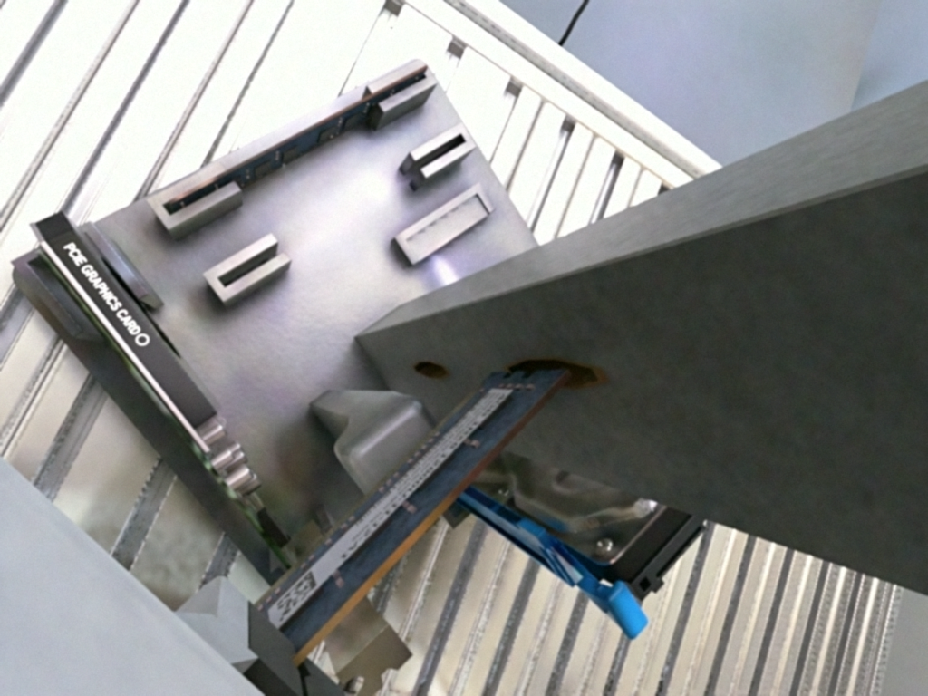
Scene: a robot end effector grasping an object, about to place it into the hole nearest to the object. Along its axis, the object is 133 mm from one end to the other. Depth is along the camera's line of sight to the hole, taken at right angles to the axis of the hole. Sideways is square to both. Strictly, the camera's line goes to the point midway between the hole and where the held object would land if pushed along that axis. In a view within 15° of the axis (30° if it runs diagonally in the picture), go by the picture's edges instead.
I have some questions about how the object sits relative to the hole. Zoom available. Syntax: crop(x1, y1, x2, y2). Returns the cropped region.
crop(190, 156, 730, 696)
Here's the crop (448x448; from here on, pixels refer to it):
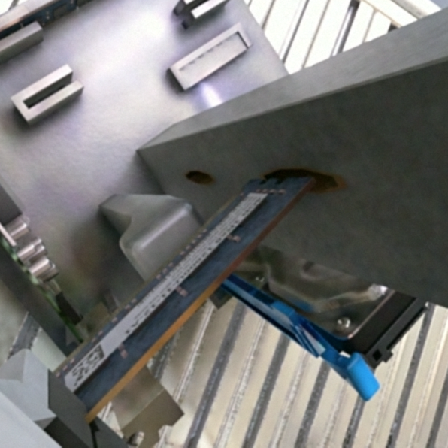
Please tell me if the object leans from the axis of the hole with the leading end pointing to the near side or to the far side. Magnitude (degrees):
far side, 1 deg
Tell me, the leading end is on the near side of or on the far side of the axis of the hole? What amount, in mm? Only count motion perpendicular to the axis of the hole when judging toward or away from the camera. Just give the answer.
near side, 2.3 mm
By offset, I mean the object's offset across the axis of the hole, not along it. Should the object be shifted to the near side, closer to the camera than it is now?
No
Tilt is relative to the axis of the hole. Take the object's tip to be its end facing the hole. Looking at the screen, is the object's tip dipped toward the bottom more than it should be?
No
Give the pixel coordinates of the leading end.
x=279, y=180
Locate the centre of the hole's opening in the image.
x=295, y=179
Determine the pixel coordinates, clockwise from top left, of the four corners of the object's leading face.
x=250, y=179, x=313, y=177, x=317, y=181, x=253, y=182
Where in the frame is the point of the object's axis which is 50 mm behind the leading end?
x=118, y=342
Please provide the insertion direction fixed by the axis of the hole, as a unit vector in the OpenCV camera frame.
[0.76, -0.57, 0.31]
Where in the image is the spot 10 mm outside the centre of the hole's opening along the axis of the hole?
x=266, y=204
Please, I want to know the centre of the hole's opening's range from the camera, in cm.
10.9 cm
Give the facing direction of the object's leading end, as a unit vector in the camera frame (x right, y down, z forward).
[0.69, -0.64, 0.34]
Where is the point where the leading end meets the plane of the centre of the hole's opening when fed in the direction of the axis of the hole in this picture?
x=292, y=169
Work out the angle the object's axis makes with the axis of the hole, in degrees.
5 deg
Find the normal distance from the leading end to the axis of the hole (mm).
3.3 mm
